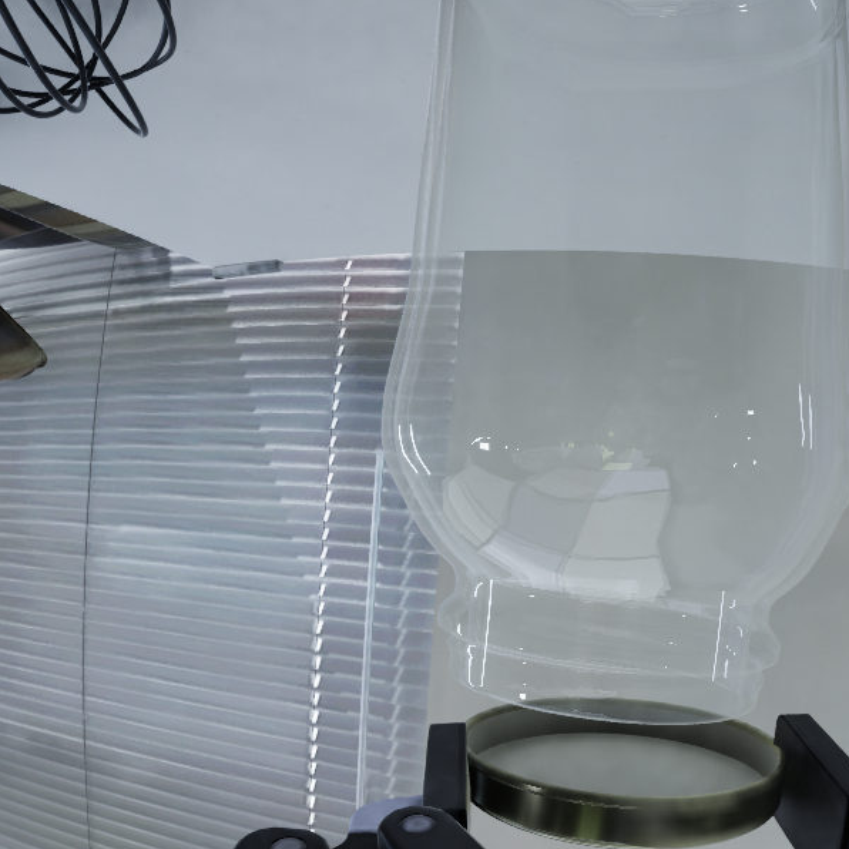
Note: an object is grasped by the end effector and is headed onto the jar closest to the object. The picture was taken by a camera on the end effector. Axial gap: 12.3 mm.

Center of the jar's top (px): (603, 684)
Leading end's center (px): (622, 737)
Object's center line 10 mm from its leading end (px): (618, 784)
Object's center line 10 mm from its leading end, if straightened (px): (616, 784)
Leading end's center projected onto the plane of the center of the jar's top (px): (630, 678)

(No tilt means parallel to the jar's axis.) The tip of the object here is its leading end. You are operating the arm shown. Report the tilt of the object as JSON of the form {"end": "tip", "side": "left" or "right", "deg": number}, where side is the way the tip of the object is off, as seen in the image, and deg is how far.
{"end": "tip", "side": "left", "deg": 3}

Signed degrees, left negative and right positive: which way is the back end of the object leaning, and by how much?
+3°

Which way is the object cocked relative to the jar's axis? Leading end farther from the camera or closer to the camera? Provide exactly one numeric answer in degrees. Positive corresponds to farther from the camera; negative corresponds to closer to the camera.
-2

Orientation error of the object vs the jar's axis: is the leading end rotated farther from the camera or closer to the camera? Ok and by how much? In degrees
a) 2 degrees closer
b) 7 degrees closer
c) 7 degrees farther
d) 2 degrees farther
a

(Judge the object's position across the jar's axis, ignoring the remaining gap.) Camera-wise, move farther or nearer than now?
Nearer
